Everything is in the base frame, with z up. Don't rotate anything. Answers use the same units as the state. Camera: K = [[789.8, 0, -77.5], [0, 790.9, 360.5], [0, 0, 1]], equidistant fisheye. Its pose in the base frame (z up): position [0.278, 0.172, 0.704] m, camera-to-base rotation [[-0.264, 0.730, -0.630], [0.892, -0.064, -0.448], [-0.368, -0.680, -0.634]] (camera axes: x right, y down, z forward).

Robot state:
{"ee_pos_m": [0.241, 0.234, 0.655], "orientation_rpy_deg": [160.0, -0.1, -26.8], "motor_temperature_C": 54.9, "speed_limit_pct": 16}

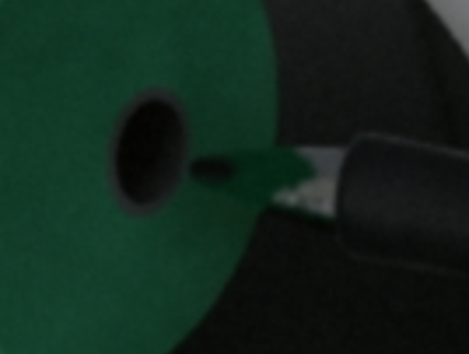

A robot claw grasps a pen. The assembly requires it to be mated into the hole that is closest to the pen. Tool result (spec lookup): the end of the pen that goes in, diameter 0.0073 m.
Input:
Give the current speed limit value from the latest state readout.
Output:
16%
